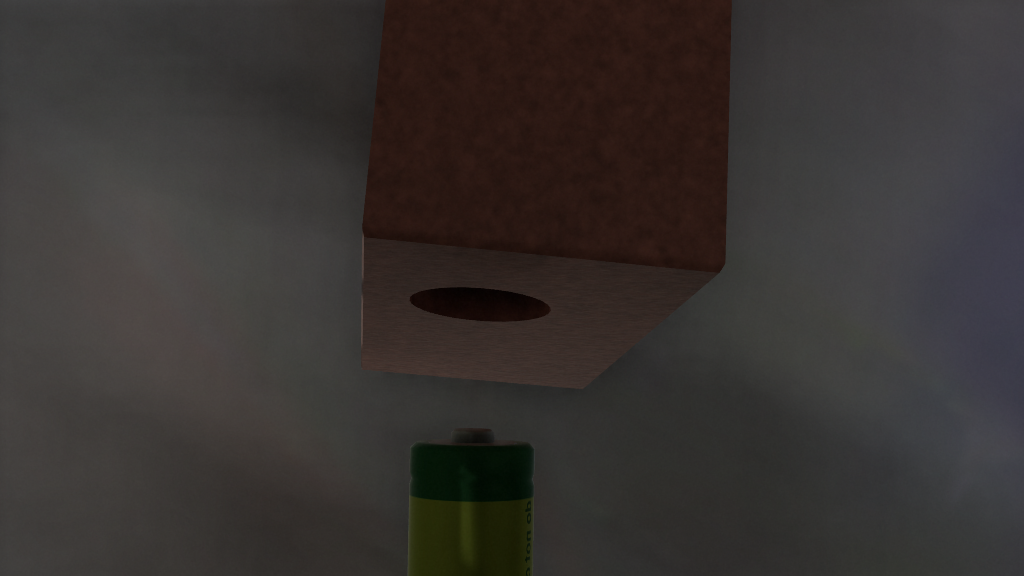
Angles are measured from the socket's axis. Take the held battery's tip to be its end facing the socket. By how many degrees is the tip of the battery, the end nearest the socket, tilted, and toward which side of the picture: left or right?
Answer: 3° to the left

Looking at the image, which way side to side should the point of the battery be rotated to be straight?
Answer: Right

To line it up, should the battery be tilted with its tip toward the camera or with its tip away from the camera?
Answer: Tilt it 11° with its tip away from the camera.

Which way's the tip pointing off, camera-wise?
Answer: Toward the camera.

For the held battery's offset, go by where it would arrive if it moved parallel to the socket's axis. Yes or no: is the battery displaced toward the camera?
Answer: No
